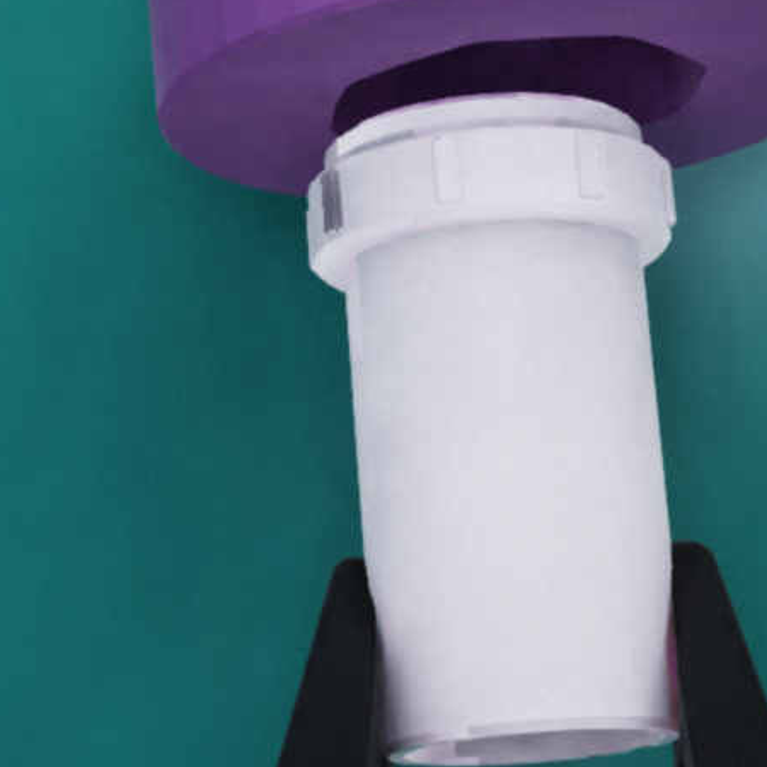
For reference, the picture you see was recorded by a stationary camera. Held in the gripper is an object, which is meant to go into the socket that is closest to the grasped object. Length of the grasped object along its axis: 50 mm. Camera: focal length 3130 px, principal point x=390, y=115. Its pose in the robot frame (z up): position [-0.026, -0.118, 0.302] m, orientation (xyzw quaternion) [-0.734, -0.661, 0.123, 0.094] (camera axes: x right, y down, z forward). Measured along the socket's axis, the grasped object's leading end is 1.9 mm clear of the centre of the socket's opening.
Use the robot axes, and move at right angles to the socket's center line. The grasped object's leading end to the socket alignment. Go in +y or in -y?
+y

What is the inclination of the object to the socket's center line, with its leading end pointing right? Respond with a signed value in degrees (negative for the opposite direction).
1

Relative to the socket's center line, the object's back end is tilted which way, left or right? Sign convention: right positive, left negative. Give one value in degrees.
-1

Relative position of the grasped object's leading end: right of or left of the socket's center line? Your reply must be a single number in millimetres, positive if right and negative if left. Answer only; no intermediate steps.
-3.2

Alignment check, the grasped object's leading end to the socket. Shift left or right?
right

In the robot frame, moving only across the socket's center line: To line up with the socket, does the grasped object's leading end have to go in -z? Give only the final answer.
no

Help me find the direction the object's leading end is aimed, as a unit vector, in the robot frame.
[-1.00, 0.02, 0.00]

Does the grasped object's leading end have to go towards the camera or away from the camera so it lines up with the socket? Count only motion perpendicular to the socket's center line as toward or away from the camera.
towards

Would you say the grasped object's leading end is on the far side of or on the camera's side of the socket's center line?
far side

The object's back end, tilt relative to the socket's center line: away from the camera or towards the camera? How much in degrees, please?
0°

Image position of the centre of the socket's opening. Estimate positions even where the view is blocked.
x=516, y=100

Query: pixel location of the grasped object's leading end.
x=482, y=140

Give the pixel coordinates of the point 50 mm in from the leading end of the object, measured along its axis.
x=534, y=742

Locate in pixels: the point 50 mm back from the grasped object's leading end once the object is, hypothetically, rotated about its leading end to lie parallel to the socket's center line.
x=548, y=740

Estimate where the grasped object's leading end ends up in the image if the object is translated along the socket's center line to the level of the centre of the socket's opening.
x=479, y=118
